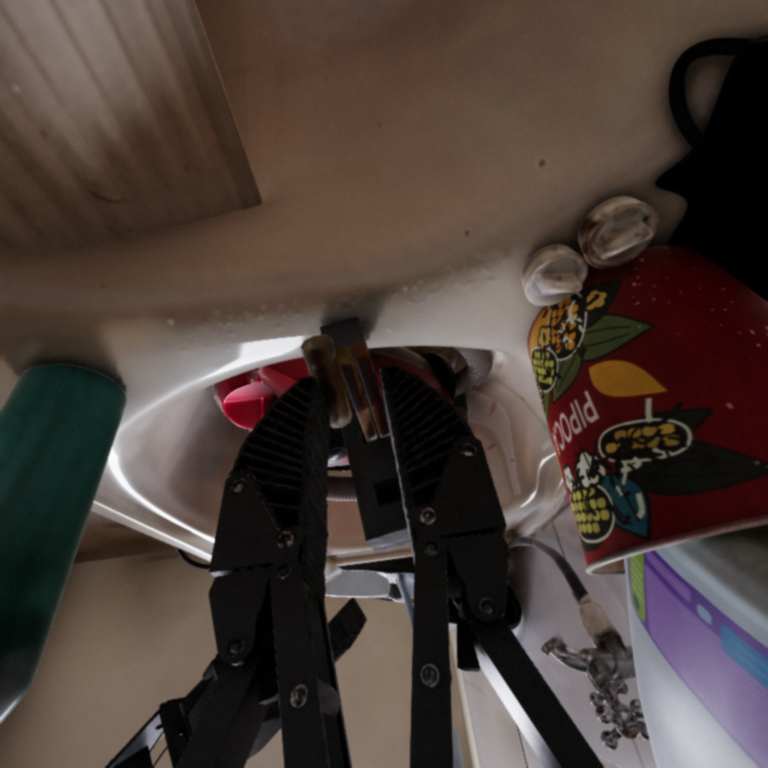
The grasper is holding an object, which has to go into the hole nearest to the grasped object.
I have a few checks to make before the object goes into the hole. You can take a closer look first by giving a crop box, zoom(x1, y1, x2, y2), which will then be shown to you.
zoom(300, 360, 440, 500)
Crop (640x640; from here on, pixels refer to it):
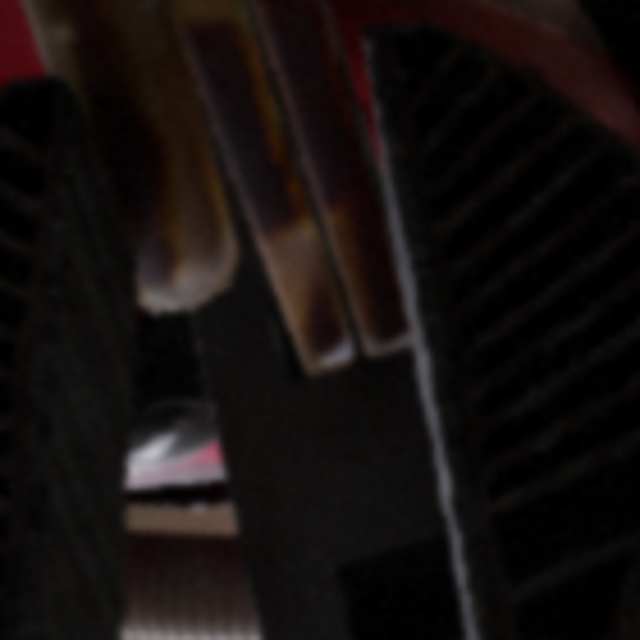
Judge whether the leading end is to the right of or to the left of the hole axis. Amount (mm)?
right, 2.5 mm
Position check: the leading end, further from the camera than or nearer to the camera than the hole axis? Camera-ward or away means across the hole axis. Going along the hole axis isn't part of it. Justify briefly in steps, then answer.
Leading end at (353, 325), hole at (328, 325)
Gap along the axis ≈ 16.0 mm
Pushed straight in, it lands at (377, 392)
Its miss has a component of 80.3 px nearer to the camera
Scale that way ≈ 7.65 px/mm
Offset = 80.3 / 7.65 = 10.5 mm
Answer: nearer
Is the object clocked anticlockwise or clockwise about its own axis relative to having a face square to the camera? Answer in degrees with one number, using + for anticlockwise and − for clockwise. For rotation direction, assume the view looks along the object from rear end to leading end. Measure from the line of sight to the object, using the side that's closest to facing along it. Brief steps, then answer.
Across its leading end, its midline runs from (298, 342) to (407, 309)
Square to the camera, that would run from (298, 343) to (407, 308)
So it's rolled about 2° clockwise
Answer: -2
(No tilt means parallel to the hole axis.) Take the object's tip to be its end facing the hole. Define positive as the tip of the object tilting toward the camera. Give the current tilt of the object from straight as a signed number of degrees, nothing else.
6
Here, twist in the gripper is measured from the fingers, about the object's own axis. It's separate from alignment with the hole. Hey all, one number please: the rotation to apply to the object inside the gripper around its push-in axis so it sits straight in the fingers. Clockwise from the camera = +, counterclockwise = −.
7°
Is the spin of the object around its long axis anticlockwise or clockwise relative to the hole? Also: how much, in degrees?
0°
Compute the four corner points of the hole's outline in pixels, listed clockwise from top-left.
(264, 302), (371, 268), (395, 348), (284, 383)
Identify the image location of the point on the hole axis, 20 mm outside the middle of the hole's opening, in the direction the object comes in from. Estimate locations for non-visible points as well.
(294, 237)
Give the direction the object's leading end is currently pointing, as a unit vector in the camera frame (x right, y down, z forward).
[0.16, 0.66, 0.74]
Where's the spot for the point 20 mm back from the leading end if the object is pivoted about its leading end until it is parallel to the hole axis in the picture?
(316, 228)
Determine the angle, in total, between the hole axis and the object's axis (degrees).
6°
